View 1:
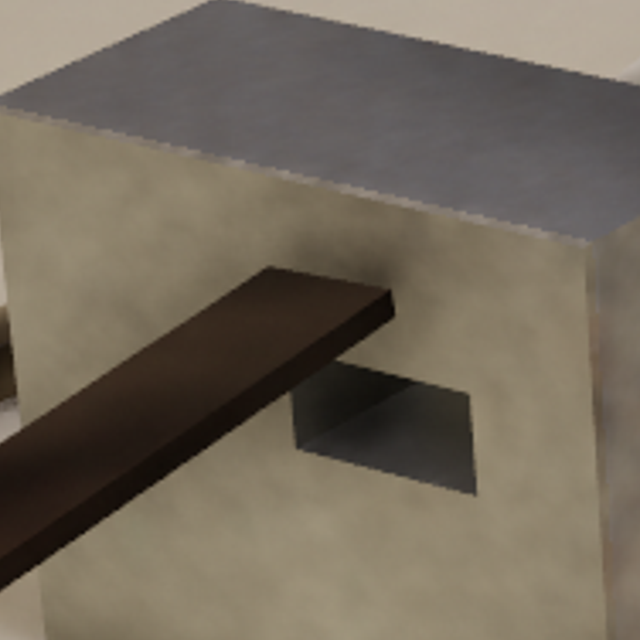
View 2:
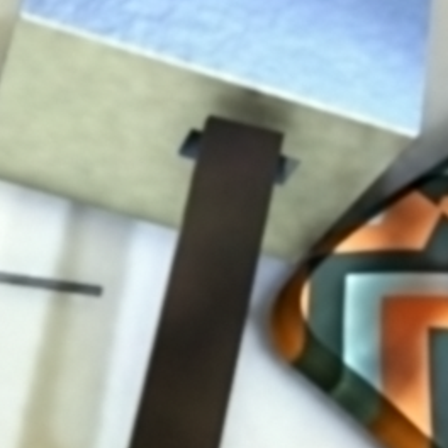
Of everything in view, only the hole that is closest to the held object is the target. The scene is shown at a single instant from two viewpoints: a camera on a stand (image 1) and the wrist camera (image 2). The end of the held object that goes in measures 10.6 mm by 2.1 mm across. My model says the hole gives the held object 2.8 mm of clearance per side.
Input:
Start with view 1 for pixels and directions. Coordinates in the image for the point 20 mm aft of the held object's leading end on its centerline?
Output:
[144, 420]
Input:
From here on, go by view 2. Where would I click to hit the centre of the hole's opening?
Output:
[238, 157]
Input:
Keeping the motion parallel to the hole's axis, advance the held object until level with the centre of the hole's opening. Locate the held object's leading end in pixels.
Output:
[246, 118]
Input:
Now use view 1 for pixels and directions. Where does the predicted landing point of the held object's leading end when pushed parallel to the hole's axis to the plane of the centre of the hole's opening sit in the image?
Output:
[344, 284]
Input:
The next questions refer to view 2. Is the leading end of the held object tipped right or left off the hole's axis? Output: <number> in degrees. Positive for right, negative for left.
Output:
2.2
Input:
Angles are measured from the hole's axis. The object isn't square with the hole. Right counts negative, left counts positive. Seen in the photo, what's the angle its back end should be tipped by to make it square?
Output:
-2.2°
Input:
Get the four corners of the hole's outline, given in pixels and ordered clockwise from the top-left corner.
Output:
[191, 128], [302, 160], [282, 186], [175, 154]
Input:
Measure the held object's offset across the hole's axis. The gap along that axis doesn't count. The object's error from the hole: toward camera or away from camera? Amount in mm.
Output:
Toward camera, 10.0 mm.
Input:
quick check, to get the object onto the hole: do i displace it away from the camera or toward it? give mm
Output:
away from the camera, 10.0 mm
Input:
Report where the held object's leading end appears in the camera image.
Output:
[245, 125]
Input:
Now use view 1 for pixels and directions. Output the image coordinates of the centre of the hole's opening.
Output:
[381, 421]
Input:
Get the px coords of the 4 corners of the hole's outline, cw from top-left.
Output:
[286, 347], [470, 393], [477, 496], [295, 449]
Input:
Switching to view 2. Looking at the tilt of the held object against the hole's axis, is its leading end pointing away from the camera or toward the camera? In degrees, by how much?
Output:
6.1° toward
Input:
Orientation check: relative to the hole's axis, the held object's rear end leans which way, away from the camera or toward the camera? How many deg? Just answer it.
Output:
6.1° away
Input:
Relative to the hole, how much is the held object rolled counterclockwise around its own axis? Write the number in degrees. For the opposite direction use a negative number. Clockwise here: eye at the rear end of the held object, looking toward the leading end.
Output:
1.0
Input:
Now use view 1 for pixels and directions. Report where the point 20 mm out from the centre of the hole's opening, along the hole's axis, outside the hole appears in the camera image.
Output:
[192, 526]
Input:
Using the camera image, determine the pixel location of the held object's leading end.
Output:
[334, 289]
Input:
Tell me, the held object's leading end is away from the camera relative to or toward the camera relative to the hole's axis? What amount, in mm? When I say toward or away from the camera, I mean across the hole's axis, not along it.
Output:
3.3 mm toward
